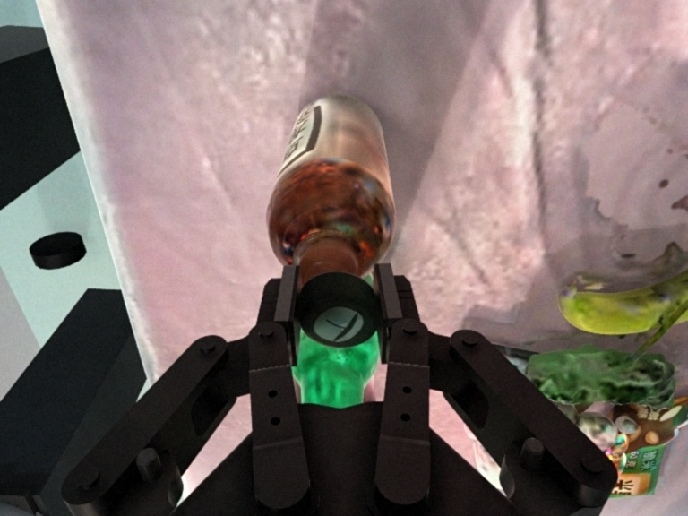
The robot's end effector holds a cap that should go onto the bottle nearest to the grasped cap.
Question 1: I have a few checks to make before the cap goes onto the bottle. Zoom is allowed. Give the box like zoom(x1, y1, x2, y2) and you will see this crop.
zoom(260, 230, 390, 360)
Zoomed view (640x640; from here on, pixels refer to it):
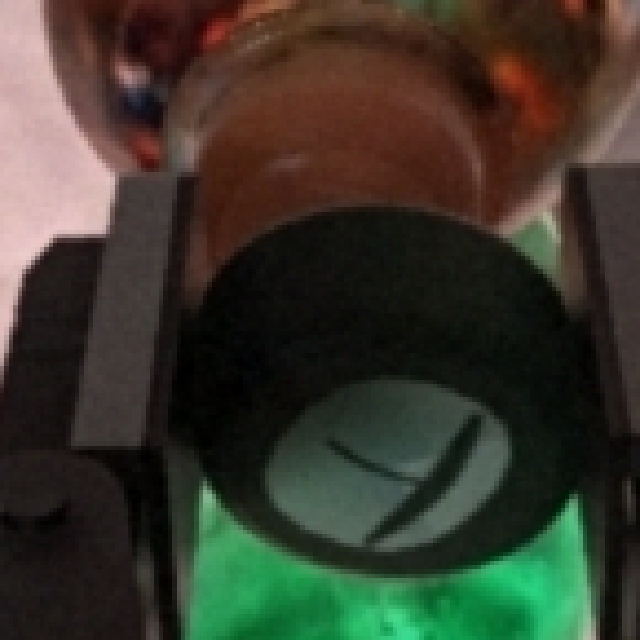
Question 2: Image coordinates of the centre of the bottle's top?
[331, 250]
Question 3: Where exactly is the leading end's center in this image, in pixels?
[384, 325]
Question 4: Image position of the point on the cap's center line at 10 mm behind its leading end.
[385, 414]
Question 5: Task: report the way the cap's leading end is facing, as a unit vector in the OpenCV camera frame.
[-0.02, -0.64, 0.77]
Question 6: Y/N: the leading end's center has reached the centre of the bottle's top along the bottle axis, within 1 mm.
No
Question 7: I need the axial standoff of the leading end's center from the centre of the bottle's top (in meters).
0.011
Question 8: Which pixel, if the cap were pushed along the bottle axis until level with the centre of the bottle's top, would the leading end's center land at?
[386, 245]
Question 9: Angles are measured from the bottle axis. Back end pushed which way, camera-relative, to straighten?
Toward the camera.
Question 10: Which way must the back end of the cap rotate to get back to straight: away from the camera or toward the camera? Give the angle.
Toward the camera, 7°
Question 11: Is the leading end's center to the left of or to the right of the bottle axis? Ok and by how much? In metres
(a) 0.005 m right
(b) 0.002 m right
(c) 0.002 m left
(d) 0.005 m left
a
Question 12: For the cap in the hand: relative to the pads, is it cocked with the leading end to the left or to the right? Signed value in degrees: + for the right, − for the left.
0
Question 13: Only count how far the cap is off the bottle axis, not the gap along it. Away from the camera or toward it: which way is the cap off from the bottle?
toward
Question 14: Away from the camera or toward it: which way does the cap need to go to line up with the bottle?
away
